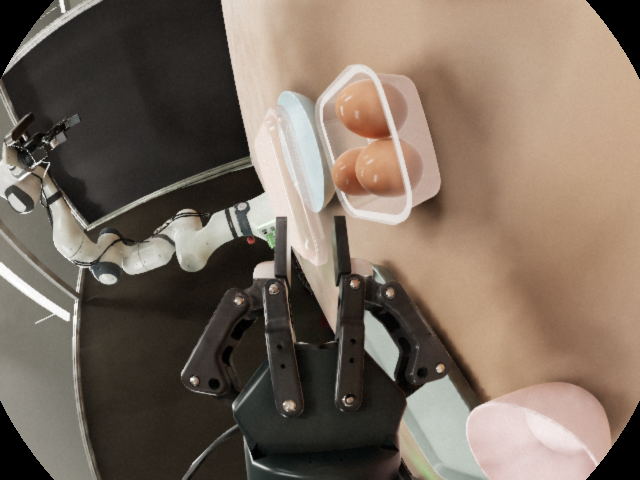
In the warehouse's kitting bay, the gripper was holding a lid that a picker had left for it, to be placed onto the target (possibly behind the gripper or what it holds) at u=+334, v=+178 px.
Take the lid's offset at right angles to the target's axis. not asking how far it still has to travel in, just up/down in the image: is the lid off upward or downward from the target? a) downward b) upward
b
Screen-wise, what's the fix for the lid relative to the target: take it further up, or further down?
Take it further down on the screen.
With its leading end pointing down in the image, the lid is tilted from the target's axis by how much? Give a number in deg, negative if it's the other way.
0
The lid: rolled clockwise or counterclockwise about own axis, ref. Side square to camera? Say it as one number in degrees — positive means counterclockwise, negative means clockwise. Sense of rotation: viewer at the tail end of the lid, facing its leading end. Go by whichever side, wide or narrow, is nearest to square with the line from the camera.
-4
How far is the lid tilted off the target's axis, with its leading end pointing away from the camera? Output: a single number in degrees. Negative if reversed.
+1
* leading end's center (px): (290, 186)
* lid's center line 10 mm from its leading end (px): (276, 190)
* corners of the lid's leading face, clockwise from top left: (284, 93), (334, 273), (294, 238), (262, 132)
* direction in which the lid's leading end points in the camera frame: [0.91, -0.34, 0.25]
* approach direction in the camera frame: [0.91, -0.34, 0.24]
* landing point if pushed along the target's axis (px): (332, 173)
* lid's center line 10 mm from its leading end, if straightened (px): (276, 190)
